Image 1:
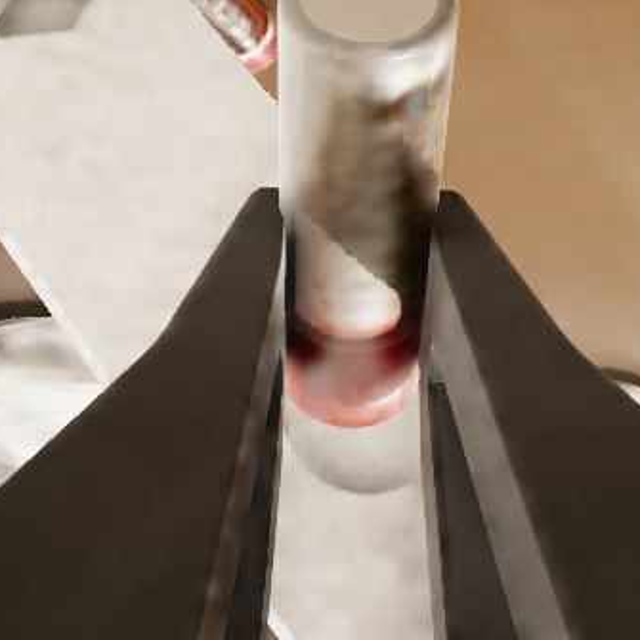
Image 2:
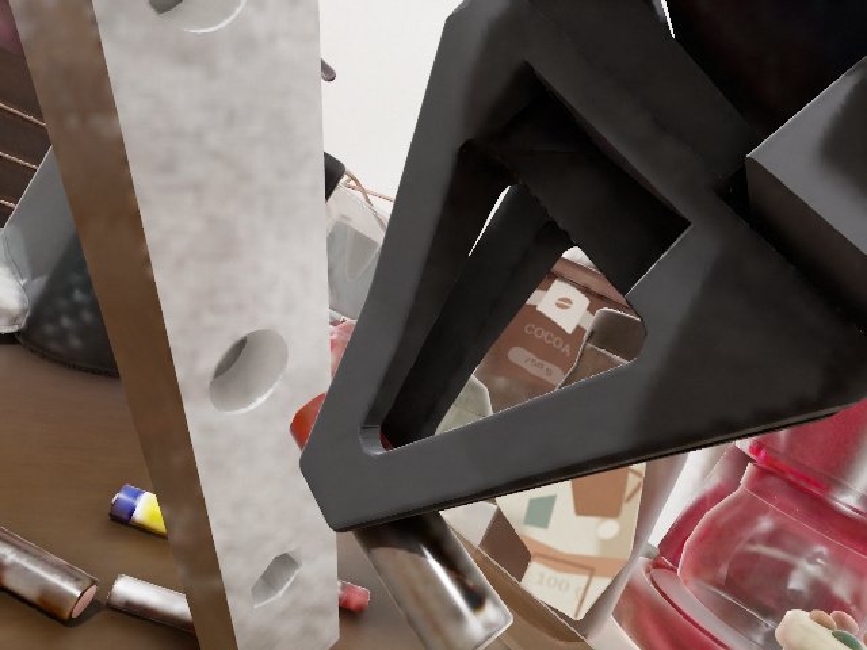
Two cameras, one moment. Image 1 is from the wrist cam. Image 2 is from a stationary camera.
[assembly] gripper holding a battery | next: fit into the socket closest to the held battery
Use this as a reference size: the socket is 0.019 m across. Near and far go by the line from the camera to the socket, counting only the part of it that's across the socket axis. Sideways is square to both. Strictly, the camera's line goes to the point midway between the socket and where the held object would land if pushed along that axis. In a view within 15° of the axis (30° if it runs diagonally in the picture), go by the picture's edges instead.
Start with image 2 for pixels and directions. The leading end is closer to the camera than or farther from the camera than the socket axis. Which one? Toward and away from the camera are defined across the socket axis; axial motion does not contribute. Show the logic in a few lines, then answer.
Image 2: leading end at x=318, y=407, socket at x=250, y=372
Image 1: leading end at x=349, y=379, socket at x=366, y=411
Let g be the gap along the axis, d the offset away from image 2's camera, and s the offset downward in image 2
s ≈ -2.1 mm
In image 2 it looks 14.0 mm out along the axis: 0.77 g + 0.64 d + 0.01 s = 14.0
In image 1 it looks -2.0 mm across the axis (right is positive): -0.96 d + 0.28 s = -2.0
Solving: g = 17.0 mm, d = 1.5 mm
So: Farther

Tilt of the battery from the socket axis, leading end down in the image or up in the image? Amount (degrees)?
Up, 18 degrees
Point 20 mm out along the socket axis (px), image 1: x=369, y=357
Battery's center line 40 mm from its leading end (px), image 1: x=364, y=93
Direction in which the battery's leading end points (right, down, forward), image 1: [-0.02, 0.69, 0.72]
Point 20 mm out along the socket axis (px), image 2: x=319, y=421
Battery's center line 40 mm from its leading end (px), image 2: x=441, y=591
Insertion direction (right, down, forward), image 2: [-0.77, -0.42, 0.48]
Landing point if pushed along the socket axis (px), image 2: x=261, y=366
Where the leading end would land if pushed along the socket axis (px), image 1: x=348, y=423

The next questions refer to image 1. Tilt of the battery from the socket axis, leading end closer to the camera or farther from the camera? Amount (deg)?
Closer, 19 degrees
